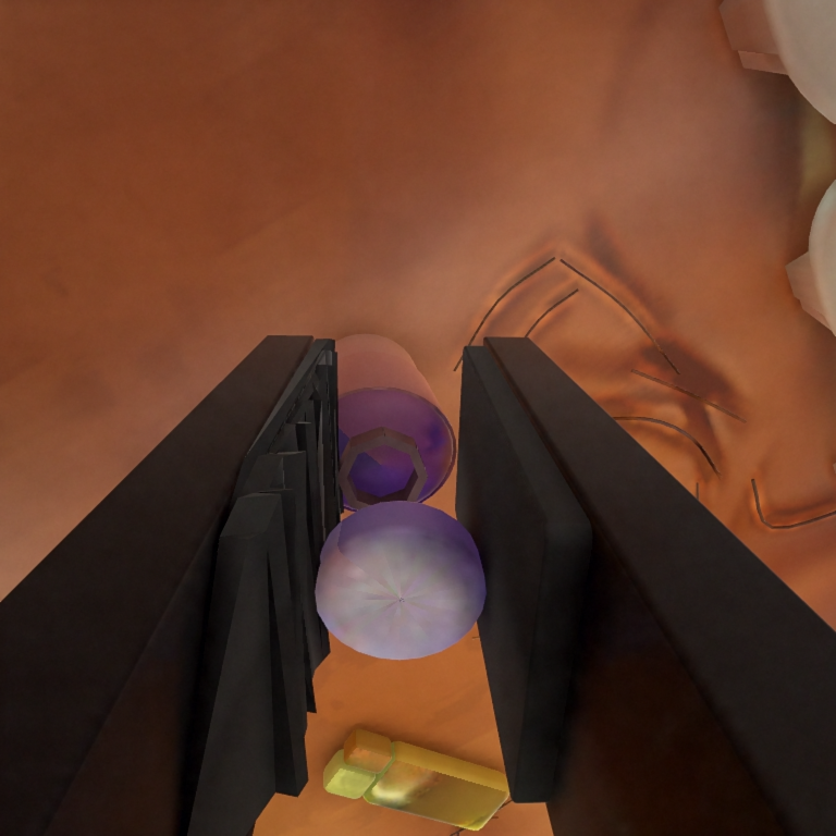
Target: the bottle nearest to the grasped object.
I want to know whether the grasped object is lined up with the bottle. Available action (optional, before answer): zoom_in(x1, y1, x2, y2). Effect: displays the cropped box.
zoom_in(260, 380, 540, 660)
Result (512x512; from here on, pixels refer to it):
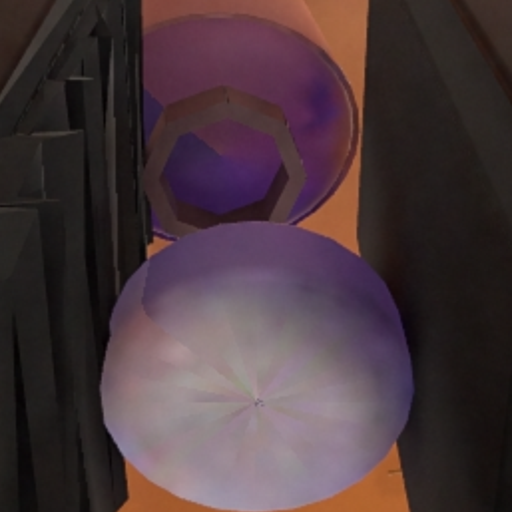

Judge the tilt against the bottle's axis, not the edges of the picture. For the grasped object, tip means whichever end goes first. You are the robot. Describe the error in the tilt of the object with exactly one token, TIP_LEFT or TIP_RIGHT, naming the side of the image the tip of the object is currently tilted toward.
TIP_RIGHT

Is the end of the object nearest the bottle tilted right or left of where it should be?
right

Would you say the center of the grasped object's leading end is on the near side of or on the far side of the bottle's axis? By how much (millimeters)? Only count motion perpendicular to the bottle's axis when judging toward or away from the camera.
0.3 mm to the far side

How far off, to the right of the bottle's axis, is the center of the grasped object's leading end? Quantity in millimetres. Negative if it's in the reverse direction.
0.4

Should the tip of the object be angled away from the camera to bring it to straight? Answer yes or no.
no

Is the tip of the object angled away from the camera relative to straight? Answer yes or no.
yes
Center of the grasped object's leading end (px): (256, 331)
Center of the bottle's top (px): (224, 178)
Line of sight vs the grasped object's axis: 31°
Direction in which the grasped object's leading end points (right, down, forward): [-0.04, -0.28, 0.96]
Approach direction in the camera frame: [-0.13, -0.34, 0.93]
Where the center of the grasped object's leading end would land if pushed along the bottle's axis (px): (230, 180)
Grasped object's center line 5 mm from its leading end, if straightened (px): (265, 381)
